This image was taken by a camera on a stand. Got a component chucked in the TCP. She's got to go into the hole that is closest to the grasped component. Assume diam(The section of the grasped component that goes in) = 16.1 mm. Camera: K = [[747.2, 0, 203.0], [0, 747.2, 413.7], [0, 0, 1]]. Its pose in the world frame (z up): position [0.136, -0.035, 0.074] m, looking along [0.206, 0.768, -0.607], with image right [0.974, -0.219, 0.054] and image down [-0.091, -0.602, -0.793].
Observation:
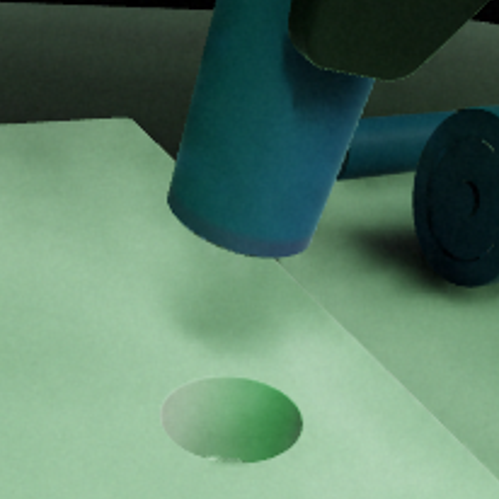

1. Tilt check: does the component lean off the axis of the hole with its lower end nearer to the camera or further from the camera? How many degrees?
further, 2°

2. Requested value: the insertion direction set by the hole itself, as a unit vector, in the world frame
[0.00, 0.00, -1.00]

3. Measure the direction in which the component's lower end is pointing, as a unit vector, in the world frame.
[-0.20, 0.09, -0.98]

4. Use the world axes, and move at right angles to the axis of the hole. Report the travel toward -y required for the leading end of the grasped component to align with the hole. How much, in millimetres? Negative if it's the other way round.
+5

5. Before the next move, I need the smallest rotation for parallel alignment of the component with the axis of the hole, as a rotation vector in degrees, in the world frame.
[-5, -11, 0]

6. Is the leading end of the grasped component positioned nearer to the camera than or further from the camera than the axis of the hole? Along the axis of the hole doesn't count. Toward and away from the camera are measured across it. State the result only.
further

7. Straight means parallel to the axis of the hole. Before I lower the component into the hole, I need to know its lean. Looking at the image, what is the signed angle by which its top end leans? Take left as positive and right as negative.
-12°

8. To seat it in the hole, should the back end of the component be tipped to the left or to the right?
left

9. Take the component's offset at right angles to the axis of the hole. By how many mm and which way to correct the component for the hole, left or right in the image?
1 mm right
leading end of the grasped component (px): (238, 220)
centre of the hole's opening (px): (231, 415)
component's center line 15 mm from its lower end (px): (285, 78)
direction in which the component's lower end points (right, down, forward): [-0.26, 0.74, 0.62]
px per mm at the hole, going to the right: 8.3
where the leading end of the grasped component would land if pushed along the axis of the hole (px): (223, 390)
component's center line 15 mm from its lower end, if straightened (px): (251, 70)
